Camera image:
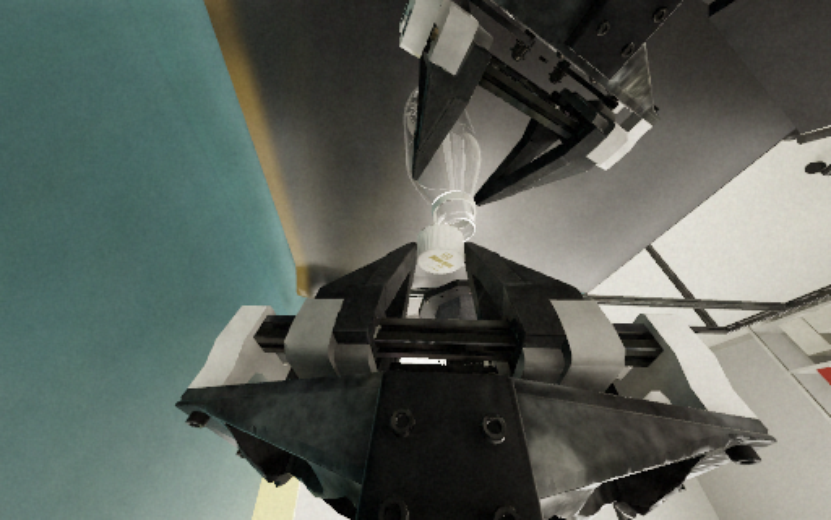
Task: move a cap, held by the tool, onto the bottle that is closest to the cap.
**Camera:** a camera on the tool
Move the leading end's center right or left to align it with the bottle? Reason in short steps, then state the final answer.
Leading end at x=440, y=239, bottle at x=457, y=231
Gap along the axis ≈ 5.0 mm
Pushed straight on, it lands at x=439, y=233
Its miss has a component of 18.1 px left
Scale that way ≈ 1.51 px/mm
Offset = 18.1 / 1.51 = 12.0 mm
Final answer: Right
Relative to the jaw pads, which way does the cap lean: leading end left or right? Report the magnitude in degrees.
0 degrees
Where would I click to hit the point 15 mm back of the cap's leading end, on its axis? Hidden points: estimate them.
x=440, y=257
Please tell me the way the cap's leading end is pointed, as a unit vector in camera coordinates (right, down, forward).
[0.05, -0.83, 0.56]
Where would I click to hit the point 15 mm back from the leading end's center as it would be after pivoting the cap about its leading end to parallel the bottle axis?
x=442, y=256
